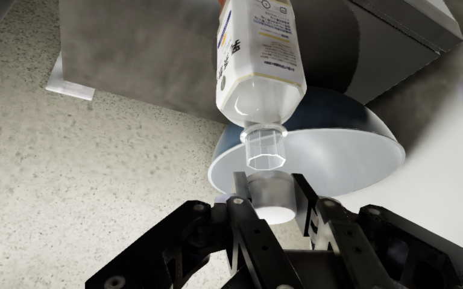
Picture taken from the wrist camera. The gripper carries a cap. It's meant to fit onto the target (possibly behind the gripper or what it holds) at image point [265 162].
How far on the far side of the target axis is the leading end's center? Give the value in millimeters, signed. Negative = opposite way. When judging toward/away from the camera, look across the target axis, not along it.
-4.1
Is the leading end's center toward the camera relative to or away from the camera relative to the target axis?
Toward
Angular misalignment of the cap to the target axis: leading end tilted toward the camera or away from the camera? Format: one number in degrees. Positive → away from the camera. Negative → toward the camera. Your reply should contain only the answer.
8
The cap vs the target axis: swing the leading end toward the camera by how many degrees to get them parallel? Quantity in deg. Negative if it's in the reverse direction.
8
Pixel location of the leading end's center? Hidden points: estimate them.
(268, 182)
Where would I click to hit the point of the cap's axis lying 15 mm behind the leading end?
(270, 205)
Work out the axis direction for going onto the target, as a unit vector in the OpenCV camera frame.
[-0.01, -0.88, 0.48]
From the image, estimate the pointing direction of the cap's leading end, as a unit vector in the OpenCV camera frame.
[0.00, -0.80, 0.60]
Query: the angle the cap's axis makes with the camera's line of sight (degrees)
62
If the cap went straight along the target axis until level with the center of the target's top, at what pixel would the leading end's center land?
(266, 160)
